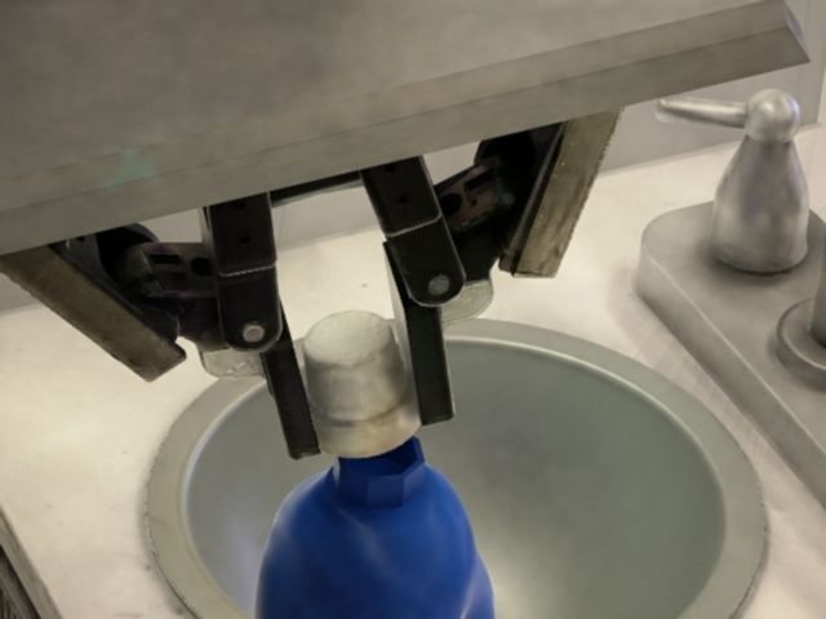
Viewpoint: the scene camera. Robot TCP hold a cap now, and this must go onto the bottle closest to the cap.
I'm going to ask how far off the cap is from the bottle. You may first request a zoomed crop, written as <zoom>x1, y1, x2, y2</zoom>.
<zoom>210, 270, 460, 520</zoom>
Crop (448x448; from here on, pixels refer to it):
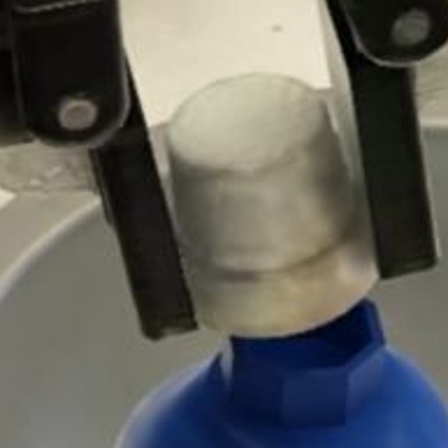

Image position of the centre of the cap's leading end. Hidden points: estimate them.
[279, 272]

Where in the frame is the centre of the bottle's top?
[303, 326]

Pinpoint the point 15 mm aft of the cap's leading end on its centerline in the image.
[258, 176]

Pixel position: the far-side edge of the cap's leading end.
[282, 206]

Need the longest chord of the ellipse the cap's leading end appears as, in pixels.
208

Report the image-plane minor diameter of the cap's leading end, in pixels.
130

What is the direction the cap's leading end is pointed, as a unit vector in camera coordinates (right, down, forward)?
[0.15, 0.78, 0.60]

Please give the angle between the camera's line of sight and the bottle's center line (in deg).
51

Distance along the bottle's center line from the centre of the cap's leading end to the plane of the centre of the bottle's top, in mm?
8 mm

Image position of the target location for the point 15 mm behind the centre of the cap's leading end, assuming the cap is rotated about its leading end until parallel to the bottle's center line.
[283, 172]

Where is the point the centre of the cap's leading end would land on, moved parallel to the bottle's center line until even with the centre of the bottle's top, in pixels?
[277, 325]

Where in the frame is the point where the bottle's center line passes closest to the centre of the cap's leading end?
[306, 273]

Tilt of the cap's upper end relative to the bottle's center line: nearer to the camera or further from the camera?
nearer

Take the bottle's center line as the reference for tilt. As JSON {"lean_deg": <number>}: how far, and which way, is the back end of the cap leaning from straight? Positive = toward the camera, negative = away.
{"lean_deg": 2}

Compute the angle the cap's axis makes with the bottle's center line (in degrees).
11
